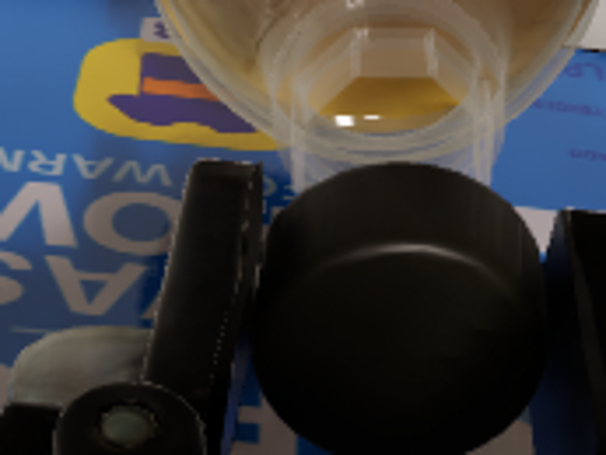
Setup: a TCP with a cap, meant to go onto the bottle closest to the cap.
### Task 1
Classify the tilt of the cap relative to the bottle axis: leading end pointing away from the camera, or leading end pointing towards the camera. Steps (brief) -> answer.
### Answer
If it were straight, the cap would be seen about 33° from end-on
It's seen about 36° from end-on
Its back end leans 36 - 33 = 3° away from the camera, so its leading end points towards the camera
Final answer: Towards
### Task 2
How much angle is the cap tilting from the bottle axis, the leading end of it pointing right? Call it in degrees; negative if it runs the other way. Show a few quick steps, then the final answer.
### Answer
Leading end at (398, 283)
10 mm back along its center line: (399, 342)
If it were straight, that would be at (401, 338)
The difference has a component of 2.2 px left
At about 10.12 px/mm, that's 2.2 / 10.12 = 0.2 mm
Its back end leans asin(0.2 / 10) = 1° that way, so its leading end points right
Final answer: +1
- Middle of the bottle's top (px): (393, 157)
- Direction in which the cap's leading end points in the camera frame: [-0.03, -0.61, 0.79]
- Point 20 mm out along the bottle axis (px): (398, 249)
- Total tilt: 3°
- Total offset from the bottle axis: 0.2 mm
